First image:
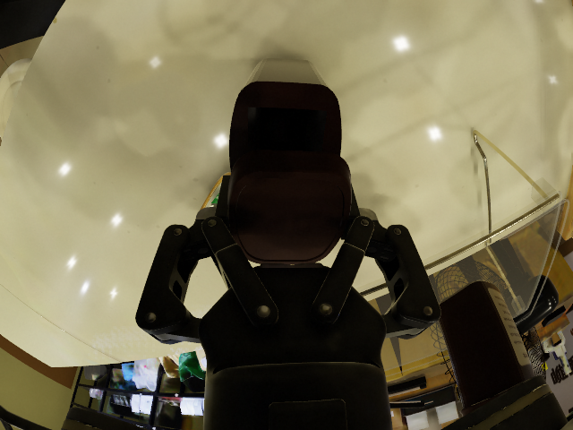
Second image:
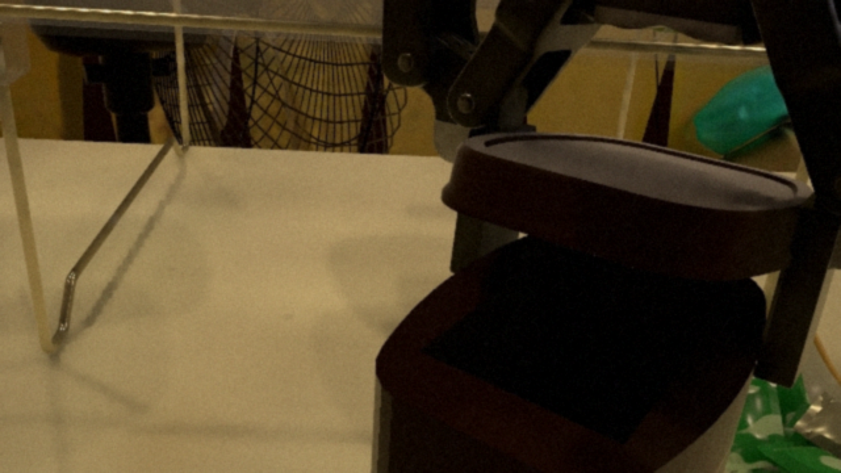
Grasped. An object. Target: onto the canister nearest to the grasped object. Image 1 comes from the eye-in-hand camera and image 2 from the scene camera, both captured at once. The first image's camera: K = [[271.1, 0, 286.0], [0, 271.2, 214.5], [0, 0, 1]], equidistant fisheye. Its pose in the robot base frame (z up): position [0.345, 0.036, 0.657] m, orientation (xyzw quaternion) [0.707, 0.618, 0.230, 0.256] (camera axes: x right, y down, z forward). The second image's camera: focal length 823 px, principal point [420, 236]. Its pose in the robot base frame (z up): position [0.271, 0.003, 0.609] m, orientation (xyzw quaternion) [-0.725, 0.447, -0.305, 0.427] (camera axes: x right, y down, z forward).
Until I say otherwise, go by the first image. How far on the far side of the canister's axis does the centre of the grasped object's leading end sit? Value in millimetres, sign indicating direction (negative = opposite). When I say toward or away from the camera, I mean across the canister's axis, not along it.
28.8
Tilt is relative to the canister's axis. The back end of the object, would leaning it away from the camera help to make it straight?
No
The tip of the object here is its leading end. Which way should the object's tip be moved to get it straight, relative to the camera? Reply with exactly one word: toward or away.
away
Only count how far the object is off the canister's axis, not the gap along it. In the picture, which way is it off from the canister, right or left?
right
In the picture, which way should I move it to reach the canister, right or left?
left
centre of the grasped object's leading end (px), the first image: [287, 212]
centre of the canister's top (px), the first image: [284, 159]
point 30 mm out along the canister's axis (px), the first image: [284, 189]
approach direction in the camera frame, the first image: [-0.01, -0.65, 0.76]
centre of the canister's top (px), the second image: [588, 322]
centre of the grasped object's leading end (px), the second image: [636, 217]
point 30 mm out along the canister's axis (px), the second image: [612, 190]
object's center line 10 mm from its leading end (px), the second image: [646, 174]
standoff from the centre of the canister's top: 13.1 mm
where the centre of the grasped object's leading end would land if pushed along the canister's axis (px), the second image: [626, 266]
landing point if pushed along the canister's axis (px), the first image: [287, 199]
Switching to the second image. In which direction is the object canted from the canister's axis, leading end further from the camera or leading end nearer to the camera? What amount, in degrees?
13° nearer
